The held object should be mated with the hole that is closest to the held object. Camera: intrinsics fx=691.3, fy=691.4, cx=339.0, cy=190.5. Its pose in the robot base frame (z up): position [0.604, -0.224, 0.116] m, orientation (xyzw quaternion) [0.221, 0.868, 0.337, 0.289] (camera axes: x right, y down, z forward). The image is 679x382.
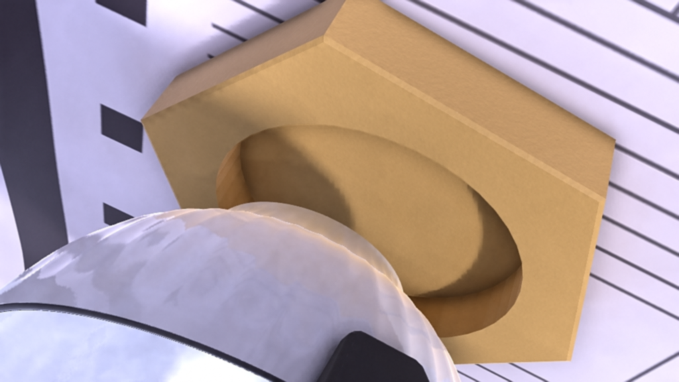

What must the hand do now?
Tilt the held object's tail end 3° away from the camera, pivoting on its leading end. Move the held object 10.0 mm right and 7.2 mm toward the camera. Then push it straight in.
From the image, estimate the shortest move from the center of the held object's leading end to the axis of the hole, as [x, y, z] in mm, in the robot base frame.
[-11.8, 3.5, 0.0]
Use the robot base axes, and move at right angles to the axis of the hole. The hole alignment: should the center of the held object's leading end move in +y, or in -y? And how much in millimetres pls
+y, 3.5 mm
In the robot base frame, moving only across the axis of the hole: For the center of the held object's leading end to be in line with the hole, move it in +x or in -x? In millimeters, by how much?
-x, 11.8 mm
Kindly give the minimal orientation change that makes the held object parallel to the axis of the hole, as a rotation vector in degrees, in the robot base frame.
[-1, 3, 0]
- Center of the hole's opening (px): [360, 245]
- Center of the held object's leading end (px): [303, 276]
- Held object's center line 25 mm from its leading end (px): [265, 357]
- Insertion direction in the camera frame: [0.35, -0.71, 0.60]
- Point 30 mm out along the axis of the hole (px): [317, 342]
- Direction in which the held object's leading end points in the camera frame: [0.33, -0.69, 0.65]
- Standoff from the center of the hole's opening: 11.3 mm
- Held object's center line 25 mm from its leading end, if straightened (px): [263, 358]
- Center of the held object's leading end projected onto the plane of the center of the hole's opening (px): [319, 243]
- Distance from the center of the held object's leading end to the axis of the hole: 12.4 mm
